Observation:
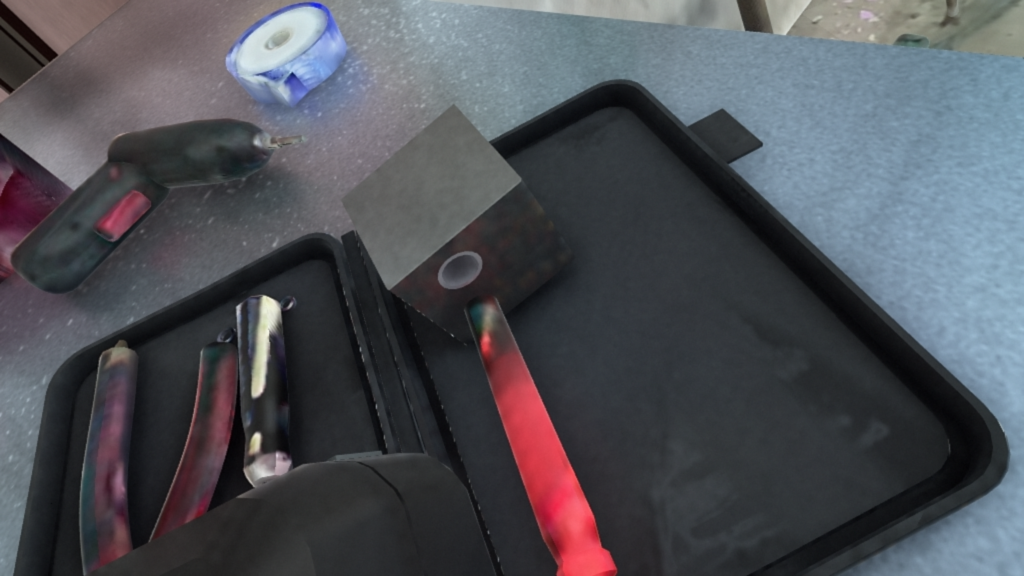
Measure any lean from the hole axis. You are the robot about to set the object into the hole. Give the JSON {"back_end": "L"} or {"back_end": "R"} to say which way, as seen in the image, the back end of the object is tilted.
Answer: {"back_end": "L"}
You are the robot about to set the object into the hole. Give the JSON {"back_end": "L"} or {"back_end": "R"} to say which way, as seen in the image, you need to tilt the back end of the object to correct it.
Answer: {"back_end": "R"}
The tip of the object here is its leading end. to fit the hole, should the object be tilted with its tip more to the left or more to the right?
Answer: left
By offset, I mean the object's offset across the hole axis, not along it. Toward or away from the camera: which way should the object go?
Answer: Toward the camera
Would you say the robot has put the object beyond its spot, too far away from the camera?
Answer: Yes
